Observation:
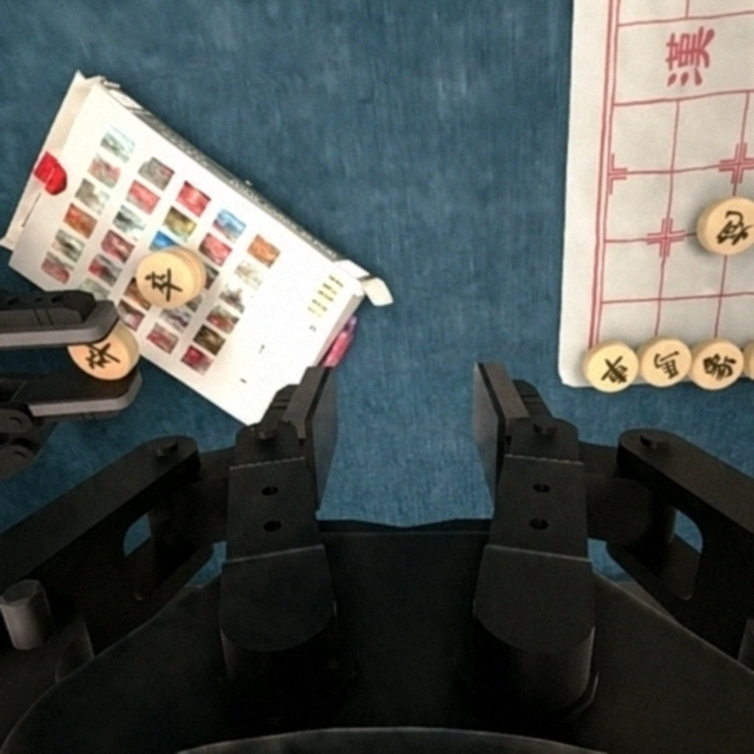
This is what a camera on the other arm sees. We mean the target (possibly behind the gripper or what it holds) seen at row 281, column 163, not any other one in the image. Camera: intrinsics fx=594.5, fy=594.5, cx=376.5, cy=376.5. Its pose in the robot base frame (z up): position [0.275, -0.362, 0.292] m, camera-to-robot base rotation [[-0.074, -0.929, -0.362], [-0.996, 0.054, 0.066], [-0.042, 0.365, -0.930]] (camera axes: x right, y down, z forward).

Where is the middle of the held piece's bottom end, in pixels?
(110, 341)

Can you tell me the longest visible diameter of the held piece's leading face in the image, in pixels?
68

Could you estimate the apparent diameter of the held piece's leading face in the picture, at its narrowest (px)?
45

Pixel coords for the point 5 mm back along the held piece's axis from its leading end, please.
(103, 348)

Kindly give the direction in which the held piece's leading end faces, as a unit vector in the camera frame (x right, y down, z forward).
[0.16, -0.59, 0.79]

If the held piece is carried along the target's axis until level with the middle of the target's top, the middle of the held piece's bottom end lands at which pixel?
(143, 319)

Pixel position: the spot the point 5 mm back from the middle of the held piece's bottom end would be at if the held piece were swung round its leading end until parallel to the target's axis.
(104, 345)

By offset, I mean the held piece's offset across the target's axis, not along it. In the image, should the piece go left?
No

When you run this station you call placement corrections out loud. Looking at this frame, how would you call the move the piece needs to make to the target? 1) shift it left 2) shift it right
2

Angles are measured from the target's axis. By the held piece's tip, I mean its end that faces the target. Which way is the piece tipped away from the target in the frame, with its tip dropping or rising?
rising

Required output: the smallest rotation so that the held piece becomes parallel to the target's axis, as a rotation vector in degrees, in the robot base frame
[8, 14, 0]

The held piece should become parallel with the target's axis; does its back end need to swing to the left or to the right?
right

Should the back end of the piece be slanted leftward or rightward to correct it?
It should be slanted rightward.

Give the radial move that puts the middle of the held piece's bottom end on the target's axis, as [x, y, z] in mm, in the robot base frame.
[16.3, -12.9, 0.0]

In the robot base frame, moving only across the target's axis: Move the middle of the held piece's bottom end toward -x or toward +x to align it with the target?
+x

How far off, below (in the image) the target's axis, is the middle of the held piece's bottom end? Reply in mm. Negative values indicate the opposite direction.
17.2

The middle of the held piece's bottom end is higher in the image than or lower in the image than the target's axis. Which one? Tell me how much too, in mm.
17.2 mm lower
